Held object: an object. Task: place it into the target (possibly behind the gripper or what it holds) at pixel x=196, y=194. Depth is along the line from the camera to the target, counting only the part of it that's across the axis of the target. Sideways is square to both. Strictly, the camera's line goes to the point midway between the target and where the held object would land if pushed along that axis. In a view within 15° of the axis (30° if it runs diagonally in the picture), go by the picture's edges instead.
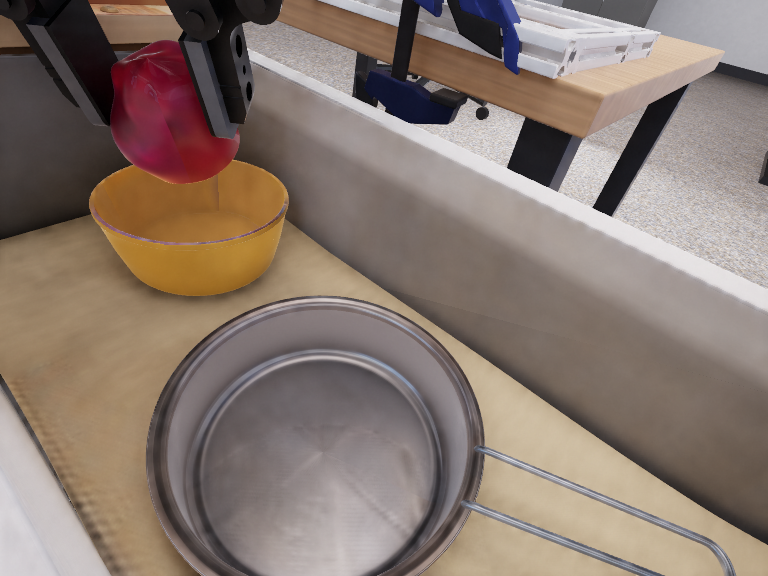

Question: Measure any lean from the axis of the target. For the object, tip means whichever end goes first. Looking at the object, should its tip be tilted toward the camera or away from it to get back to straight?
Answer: toward
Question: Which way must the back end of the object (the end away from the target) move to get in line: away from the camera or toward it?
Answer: Away from the camera
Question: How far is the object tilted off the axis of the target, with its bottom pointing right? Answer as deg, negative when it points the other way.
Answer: 9
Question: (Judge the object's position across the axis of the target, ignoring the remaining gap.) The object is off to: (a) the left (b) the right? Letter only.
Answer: a
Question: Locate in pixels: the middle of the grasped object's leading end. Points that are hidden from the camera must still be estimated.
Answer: (185, 139)
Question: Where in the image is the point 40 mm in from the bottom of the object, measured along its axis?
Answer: (154, 63)
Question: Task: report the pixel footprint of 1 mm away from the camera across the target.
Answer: 1.1
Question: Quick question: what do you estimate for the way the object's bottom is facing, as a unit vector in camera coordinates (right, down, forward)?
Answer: [-0.19, 0.29, 0.94]
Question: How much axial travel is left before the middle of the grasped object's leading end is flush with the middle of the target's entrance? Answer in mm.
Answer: 26.0 mm
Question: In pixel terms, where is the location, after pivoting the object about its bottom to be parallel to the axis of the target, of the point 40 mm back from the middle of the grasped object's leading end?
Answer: (170, 29)
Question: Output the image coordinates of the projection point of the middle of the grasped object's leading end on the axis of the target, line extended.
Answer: (188, 138)
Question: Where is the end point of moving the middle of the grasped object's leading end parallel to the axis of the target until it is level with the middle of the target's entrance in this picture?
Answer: (193, 195)
